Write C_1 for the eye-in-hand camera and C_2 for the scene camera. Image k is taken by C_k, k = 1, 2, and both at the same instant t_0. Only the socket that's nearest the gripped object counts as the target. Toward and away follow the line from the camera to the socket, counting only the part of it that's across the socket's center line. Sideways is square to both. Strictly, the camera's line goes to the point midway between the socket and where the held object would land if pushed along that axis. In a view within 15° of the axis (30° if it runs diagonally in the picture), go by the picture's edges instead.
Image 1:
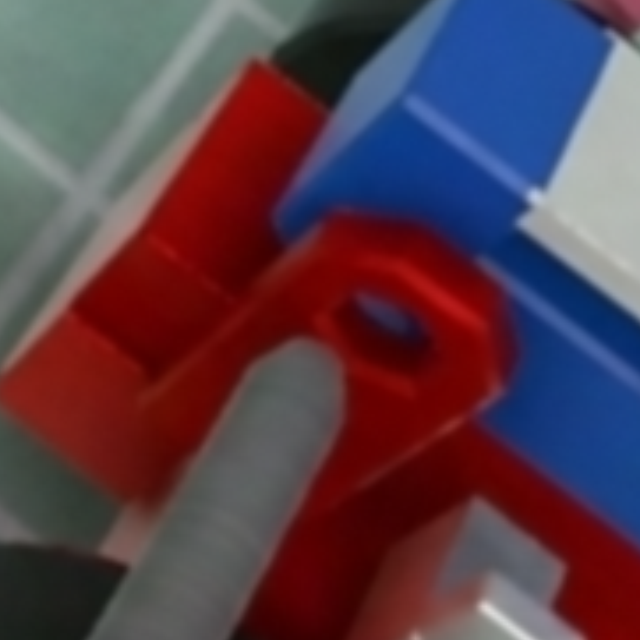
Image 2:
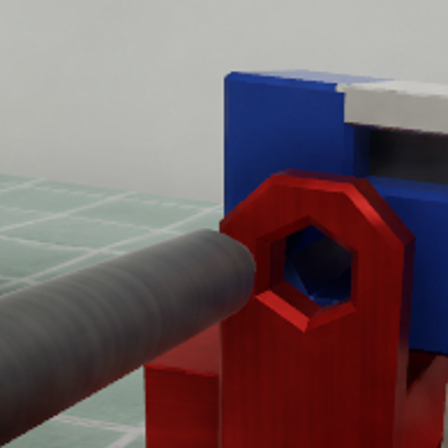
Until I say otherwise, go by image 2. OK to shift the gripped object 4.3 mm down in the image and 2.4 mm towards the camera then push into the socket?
Yes. It's already straight, so go ahead.
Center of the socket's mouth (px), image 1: x=380, y=344
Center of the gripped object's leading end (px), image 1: x=316, y=357
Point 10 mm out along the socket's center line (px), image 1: x=330, y=440
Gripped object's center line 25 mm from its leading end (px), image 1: x=168, y=622
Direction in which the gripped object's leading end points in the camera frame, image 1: [0.47, -0.55, 0.69]
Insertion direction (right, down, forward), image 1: [0.47, -0.56, 0.68]
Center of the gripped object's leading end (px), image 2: x=232, y=264
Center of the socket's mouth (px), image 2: x=306, y=274
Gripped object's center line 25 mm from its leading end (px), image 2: x=28, y=355
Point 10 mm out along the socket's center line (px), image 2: x=260, y=304
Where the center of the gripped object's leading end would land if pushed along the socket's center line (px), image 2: x=263, y=248
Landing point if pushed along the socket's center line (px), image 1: x=348, y=300
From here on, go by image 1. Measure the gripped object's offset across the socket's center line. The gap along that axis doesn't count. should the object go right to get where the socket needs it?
yes
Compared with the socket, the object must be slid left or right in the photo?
Right
